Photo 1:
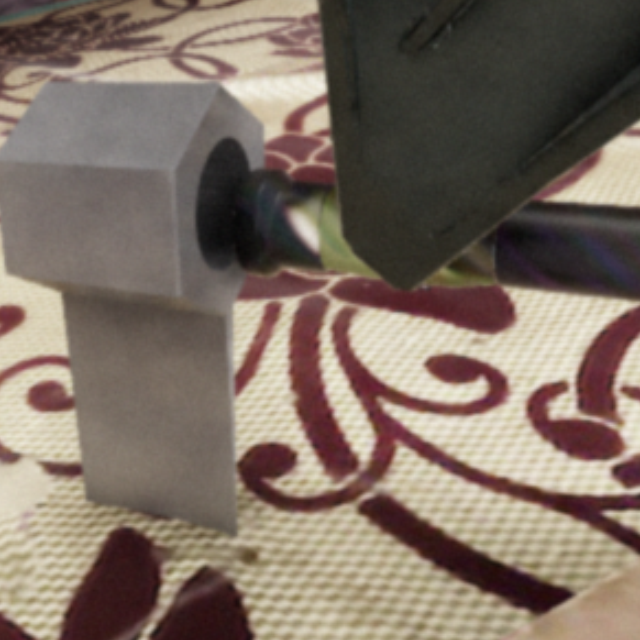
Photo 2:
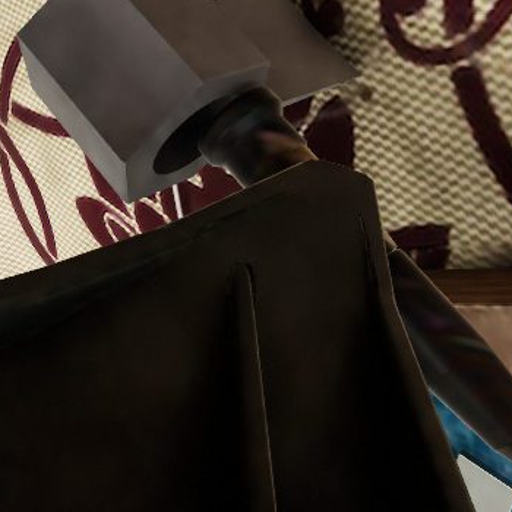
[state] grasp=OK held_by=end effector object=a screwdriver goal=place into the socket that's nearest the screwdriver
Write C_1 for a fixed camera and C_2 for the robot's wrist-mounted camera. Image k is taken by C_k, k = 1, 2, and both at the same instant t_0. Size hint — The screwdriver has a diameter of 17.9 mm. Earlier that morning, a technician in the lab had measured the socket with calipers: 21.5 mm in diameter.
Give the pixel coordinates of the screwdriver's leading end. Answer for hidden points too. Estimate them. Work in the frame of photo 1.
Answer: [252, 221]

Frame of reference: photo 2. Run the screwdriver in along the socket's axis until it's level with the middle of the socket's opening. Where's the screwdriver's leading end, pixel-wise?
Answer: [225, 110]

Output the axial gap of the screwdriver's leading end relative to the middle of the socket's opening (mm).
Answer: 2.2 mm

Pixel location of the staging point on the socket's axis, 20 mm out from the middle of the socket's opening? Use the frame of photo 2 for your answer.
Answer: [266, 213]

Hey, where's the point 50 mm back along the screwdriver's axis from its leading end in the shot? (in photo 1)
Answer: [596, 250]

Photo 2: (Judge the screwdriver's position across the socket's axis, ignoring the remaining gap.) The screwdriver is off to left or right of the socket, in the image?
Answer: Right

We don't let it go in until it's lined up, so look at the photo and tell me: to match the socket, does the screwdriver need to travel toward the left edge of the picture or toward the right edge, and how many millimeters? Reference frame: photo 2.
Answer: Toward the left edge, 7.1 mm

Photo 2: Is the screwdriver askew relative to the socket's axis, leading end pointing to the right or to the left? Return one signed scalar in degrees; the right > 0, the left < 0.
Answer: -0.1

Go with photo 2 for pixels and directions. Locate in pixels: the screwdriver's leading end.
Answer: [232, 118]

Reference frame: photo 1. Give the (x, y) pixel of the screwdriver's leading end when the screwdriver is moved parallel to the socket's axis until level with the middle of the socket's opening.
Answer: [240, 220]

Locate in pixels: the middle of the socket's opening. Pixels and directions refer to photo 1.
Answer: [225, 204]

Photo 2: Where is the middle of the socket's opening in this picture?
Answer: [197, 135]

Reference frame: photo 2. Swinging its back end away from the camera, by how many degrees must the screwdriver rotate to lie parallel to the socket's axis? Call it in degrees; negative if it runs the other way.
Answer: -0.1

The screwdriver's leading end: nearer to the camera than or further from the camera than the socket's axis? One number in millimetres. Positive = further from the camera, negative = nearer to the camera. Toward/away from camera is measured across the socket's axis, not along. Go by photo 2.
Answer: -0.3

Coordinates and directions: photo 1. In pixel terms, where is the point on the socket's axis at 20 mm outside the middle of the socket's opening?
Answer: [349, 214]

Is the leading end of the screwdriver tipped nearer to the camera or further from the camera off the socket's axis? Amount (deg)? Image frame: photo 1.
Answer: Nearer, 0.1 deg
